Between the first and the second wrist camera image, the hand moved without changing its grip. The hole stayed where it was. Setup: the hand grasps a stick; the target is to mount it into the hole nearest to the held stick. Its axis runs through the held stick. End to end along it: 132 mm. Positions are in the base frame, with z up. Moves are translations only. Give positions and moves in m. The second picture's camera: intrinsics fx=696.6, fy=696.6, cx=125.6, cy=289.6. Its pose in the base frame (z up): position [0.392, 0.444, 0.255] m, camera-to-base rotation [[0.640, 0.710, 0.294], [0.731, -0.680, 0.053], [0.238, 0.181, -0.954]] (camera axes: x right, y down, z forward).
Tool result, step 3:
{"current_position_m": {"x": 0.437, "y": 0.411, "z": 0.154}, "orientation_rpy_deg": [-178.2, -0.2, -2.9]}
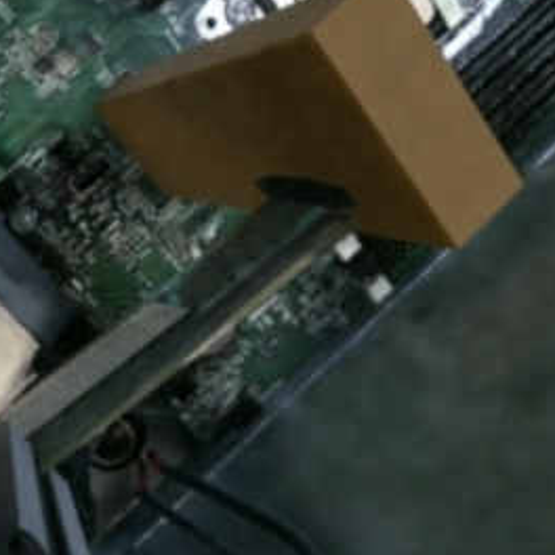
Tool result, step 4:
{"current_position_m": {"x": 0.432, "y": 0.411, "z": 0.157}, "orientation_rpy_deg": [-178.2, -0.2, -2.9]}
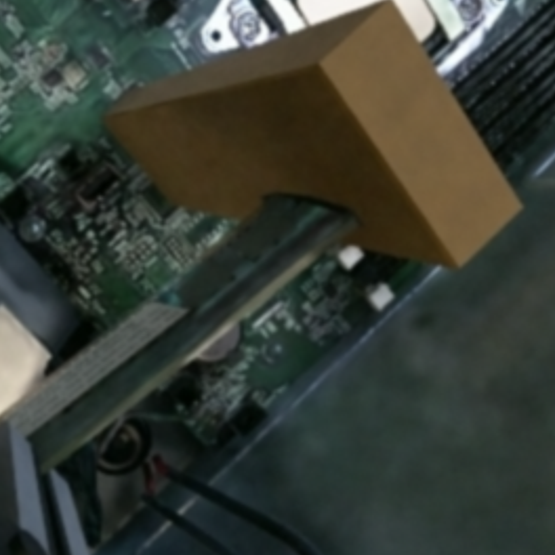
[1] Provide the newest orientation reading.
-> [-178.2, -0.2, -2.9]
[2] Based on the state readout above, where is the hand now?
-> {"x": 0.432, "y": 0.411, "z": 0.157}
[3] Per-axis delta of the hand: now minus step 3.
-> {"x": -0.005, "y": 0.000, "z": 0.003}
